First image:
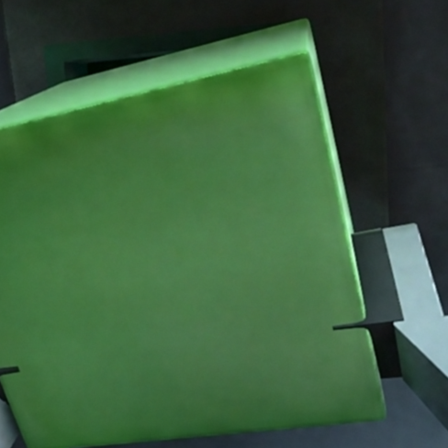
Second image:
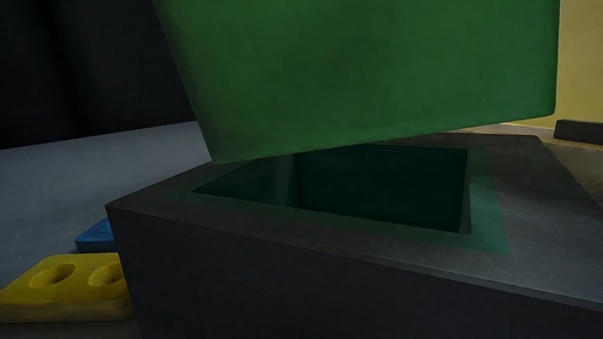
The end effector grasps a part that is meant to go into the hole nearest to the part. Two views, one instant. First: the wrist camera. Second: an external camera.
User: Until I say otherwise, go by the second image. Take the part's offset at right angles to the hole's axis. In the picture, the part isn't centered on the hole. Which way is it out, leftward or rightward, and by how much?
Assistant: Rightward, 5.6 mm
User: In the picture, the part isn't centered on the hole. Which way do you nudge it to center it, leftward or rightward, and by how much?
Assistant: Leftward, 5.6 mm
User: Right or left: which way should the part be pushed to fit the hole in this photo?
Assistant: It should be pushed to the left.
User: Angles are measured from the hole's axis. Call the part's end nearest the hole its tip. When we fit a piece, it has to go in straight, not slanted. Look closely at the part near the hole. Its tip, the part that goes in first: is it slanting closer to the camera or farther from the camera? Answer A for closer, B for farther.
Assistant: B
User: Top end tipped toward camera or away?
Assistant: toward
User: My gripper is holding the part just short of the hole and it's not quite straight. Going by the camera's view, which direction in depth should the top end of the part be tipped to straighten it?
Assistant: Away from the camera
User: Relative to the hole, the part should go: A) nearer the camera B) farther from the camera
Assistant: B
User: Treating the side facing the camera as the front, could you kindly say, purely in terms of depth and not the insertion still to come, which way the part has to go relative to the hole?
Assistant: Toward the back
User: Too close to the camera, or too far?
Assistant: Too close.
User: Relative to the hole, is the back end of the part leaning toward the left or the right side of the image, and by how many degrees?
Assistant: Toward the left side, 10 degrees
